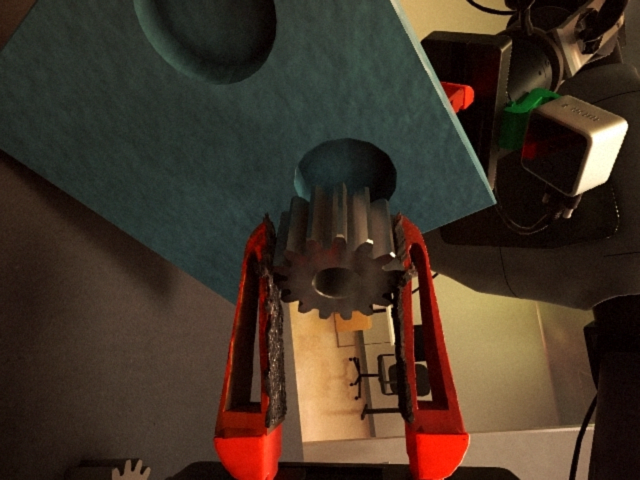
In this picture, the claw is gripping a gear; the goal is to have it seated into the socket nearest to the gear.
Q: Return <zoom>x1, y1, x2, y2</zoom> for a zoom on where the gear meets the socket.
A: <zoom>200, 80, 460, 340</zoom>
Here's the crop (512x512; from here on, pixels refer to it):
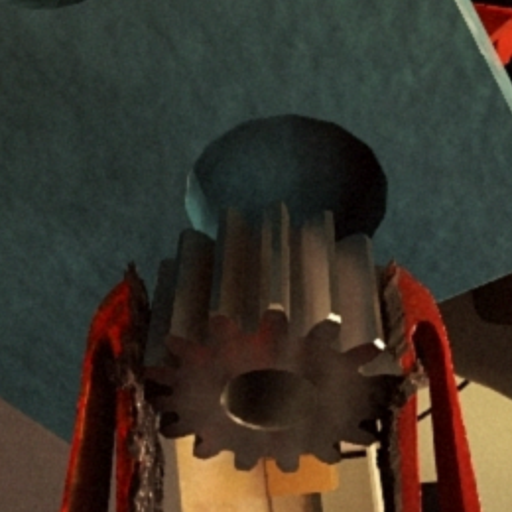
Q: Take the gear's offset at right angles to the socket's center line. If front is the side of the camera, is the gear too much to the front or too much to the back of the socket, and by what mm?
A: Too much to the front, 2.7 mm.
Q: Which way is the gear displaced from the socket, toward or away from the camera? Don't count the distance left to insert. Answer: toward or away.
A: toward
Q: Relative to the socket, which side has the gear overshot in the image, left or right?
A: Left
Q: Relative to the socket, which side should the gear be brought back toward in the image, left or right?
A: Right
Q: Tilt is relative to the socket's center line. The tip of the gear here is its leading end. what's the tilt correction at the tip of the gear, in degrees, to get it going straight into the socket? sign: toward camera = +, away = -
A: +2°
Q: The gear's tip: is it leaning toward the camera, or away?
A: away
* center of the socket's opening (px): [285, 203]
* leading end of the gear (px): [271, 292]
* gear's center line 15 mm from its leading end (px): [270, 353]
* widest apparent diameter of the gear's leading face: 230 px
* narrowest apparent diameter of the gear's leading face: 169 px
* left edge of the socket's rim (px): [185, 202]
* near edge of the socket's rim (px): [287, 114]
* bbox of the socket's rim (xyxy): [185, 114, 387, 275]
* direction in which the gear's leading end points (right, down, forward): [0.04, -0.71, 0.71]
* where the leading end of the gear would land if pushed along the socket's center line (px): [273, 192]
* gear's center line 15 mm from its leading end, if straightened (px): [270, 355]
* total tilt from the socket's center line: 2°
